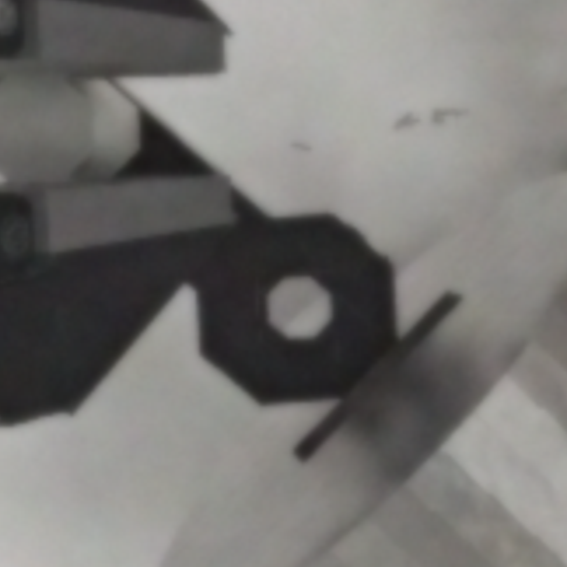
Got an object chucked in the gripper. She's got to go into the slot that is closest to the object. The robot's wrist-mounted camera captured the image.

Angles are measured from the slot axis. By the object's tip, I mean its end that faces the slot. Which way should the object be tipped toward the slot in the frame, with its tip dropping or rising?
dropping
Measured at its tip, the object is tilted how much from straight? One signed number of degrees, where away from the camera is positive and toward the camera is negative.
-10°
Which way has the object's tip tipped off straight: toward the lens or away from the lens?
Toward the lens, by 10°.
